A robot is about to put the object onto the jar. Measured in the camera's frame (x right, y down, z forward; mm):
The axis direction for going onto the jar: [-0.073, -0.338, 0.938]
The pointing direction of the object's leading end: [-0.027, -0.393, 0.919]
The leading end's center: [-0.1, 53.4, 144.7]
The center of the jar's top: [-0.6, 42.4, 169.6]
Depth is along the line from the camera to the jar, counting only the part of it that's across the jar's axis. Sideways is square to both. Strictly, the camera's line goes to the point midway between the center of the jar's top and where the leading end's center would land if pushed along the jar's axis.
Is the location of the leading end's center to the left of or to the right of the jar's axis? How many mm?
Left, 1.7 mm

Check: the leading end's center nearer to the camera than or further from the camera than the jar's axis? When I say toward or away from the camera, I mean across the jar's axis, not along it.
Further

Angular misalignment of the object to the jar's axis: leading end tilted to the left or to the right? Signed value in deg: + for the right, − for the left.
+3

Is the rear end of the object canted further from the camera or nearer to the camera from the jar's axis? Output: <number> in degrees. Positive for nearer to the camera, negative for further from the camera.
-3
